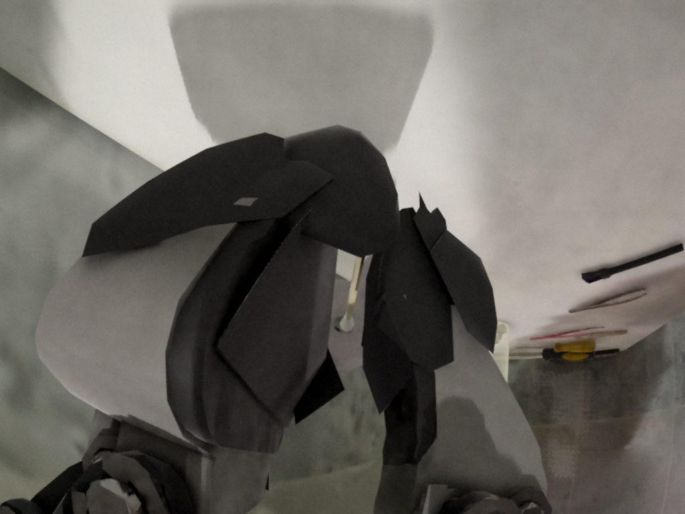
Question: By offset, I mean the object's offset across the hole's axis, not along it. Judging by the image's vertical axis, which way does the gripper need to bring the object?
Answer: Up

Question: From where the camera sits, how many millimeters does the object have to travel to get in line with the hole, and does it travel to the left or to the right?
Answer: 1 mm, to the right

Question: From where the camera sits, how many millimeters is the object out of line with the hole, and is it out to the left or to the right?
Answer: 1 mm, to the left

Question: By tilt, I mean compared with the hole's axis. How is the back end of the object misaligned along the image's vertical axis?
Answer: Tilted up

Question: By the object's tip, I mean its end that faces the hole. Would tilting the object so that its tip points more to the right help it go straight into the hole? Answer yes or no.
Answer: no
